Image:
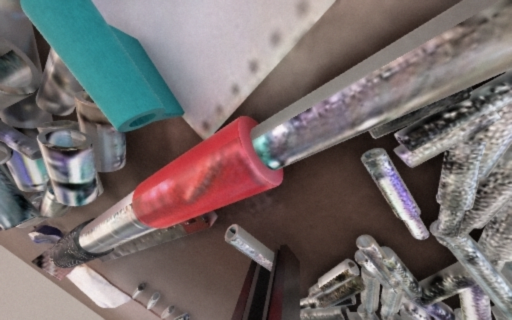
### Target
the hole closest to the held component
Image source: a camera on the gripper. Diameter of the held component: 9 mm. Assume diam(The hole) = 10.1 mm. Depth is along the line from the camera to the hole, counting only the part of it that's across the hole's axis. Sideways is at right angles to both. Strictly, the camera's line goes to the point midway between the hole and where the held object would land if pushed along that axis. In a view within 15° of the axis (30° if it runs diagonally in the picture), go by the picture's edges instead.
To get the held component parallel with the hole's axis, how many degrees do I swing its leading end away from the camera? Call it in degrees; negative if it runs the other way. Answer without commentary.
10
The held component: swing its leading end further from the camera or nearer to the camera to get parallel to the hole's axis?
further
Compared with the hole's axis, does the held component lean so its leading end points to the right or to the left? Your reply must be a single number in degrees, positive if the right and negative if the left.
-14
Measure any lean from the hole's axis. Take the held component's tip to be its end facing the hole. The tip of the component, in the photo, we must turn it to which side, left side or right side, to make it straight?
right
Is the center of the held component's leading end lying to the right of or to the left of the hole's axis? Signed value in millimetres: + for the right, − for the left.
2.2
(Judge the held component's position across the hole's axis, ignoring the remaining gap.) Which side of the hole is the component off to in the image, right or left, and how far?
Right, 2.2 mm
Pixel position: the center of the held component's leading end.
[231, 232]
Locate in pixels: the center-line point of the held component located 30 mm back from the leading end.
[266, 257]
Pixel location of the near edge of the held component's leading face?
[235, 237]
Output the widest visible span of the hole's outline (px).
29 px
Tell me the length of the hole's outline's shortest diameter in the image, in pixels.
7 px
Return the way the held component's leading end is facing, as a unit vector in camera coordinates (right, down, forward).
[-0.59, -0.67, -0.46]
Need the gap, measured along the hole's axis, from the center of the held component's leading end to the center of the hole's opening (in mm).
60.0 mm
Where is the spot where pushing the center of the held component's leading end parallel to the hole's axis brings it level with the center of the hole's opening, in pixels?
[149, 118]
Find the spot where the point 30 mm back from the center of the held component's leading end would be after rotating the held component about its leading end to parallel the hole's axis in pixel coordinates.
[262, 275]
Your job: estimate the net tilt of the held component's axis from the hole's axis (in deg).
17°
